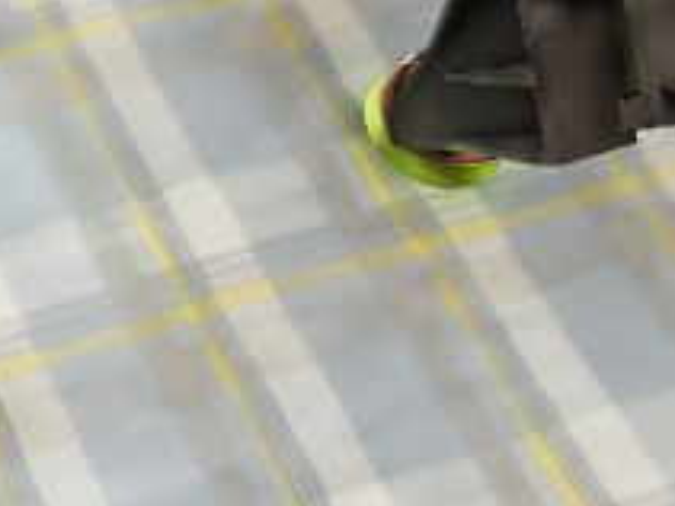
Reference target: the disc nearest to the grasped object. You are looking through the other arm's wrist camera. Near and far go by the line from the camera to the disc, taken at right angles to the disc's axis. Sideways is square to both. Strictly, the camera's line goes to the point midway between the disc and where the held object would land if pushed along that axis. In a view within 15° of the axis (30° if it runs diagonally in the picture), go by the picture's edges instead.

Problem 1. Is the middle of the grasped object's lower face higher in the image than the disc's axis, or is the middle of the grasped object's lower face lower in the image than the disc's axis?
higher
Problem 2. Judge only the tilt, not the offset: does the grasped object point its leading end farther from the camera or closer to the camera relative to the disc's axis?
farther
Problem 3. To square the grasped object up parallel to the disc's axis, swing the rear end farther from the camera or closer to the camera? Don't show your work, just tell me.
farther
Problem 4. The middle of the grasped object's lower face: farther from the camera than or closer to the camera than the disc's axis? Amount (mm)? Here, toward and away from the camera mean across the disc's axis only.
farther, 1.9 mm
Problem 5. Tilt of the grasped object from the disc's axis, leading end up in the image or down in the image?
up
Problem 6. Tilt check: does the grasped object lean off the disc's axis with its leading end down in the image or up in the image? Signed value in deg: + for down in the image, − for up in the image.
-3
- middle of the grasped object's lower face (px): (452, 108)
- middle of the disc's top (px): (441, 122)
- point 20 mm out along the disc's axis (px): (497, 91)
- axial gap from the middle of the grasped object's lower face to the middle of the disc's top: 4.5 mm
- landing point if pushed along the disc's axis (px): (440, 114)
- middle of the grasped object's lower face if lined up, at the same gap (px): (453, 115)
